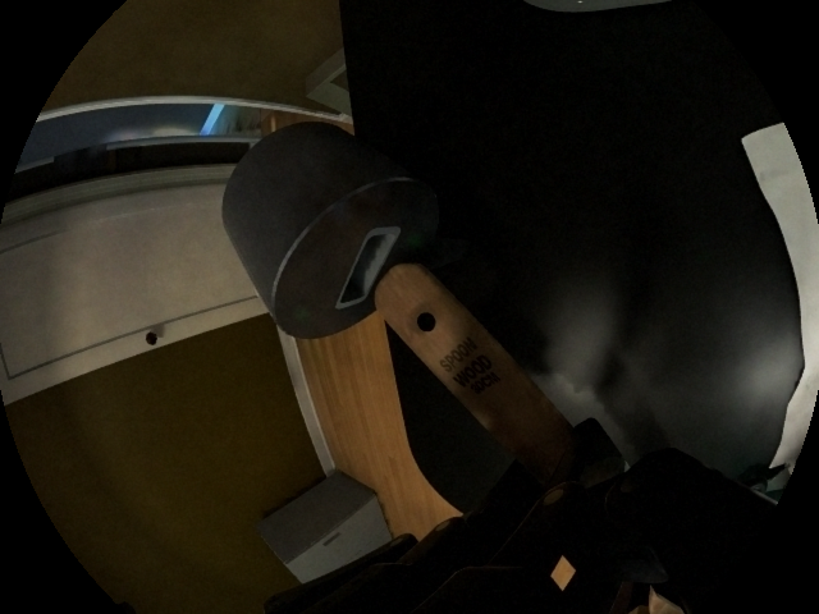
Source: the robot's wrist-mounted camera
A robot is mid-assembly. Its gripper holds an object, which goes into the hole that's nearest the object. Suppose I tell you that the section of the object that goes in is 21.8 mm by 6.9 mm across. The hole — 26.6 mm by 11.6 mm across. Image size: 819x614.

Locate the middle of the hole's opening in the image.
(366, 270)

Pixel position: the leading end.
(387, 275)

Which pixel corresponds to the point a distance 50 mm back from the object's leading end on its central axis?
(491, 386)

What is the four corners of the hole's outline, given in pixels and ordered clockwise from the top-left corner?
(369, 235), (397, 233), (364, 296), (338, 304)

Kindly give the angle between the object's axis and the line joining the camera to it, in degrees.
70.2 degrees

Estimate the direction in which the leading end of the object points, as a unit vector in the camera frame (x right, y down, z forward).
[-0.66, -0.72, 0.21]

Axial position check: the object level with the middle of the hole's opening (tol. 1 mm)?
yes

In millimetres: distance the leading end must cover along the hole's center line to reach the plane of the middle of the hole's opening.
0.7 mm

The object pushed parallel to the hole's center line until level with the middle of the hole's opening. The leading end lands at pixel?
(386, 274)

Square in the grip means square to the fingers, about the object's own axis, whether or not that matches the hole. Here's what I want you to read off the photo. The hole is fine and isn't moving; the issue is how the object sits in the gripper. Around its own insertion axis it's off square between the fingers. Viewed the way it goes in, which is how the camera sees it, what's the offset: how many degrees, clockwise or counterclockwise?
14.0 degrees clockwise

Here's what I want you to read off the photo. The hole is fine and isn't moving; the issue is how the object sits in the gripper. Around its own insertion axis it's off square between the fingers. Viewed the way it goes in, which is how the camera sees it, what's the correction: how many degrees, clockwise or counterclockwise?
14.0 degrees counterclockwise

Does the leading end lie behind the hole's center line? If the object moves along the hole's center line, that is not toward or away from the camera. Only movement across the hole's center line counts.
yes

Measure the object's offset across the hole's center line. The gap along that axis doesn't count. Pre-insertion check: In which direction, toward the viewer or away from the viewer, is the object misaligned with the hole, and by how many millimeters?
Away from the viewer, 11.5 mm

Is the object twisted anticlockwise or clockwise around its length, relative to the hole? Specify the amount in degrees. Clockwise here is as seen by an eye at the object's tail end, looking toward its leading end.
clockwise, 15.6 degrees

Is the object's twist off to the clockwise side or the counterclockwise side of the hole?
clockwise

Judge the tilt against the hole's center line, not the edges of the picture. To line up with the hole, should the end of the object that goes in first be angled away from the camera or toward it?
away

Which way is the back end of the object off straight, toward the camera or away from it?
Away from the camera, by 5.7°.
